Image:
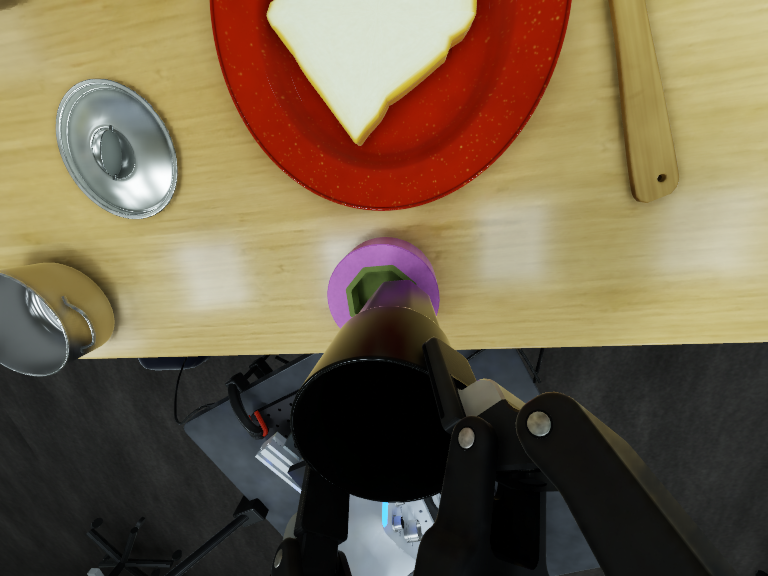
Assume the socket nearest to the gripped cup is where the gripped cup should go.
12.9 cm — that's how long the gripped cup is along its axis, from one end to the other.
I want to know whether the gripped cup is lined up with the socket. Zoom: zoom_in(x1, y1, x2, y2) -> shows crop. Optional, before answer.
zoom_in(240, 230, 530, 520)
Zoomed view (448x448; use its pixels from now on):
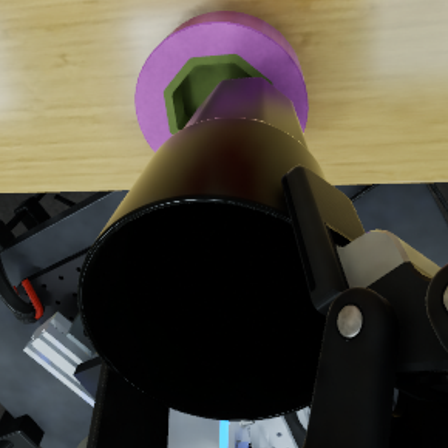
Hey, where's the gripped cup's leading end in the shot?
(246,121)
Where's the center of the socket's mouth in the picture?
(219,108)
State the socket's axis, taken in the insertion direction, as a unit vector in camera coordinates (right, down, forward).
[0.10, -0.33, 0.94]
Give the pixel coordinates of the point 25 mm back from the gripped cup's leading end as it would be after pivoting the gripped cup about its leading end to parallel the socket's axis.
(244,142)
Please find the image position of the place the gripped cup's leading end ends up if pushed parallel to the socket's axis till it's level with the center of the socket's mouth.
(248,107)
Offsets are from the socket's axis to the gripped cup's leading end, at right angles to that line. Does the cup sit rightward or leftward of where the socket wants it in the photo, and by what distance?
Rightward, 16.4 mm
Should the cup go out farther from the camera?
Yes
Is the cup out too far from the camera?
No
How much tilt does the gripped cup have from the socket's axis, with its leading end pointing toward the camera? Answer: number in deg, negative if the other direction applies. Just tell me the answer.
0.5
